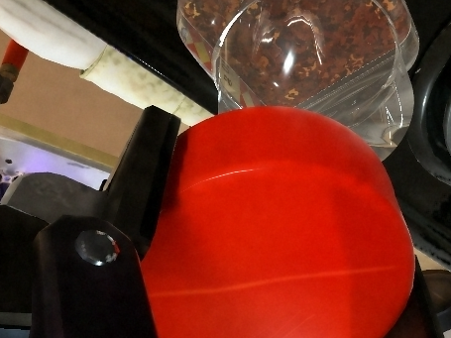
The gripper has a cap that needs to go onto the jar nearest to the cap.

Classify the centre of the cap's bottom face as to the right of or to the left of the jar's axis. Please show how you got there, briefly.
Leading end at (267, 225), jar at (316, 122)
Gap along the axis ≈ 31.8 mm
Pushed straight on, it lands at (259, 127)
Its miss has a component of 57.6 px to the left
Scale that way ≈ 3.92 px/mm
Offset = 57.6 / 3.92 = 14.7 mm
So: Left
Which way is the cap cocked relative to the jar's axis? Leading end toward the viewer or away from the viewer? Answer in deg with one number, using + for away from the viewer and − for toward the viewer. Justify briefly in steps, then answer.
Leading end at (267, 225)
20 mm back along its center line: (272, 287)
If it were straight, that would be at (273, 305)
The difference has a component of 14.3 px toward the viewer
At about 2.68 px/mm, that's 14.3 / 2.68 = 5.3 mm
Its rear end leans asin(5.3 / 20) = 15° that way, so its leading end points away from the viewer
So: 15
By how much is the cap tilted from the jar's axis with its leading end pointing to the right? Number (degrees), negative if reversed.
-1
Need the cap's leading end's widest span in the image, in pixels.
259 px
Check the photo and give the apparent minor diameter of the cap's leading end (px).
209 px
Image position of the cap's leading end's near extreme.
(245, 105)
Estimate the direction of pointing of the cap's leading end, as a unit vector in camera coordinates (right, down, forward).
[-0.10, -0.60, 0.80]
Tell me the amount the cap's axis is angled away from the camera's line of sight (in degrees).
36°
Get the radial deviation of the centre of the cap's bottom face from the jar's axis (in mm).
14.7 mm
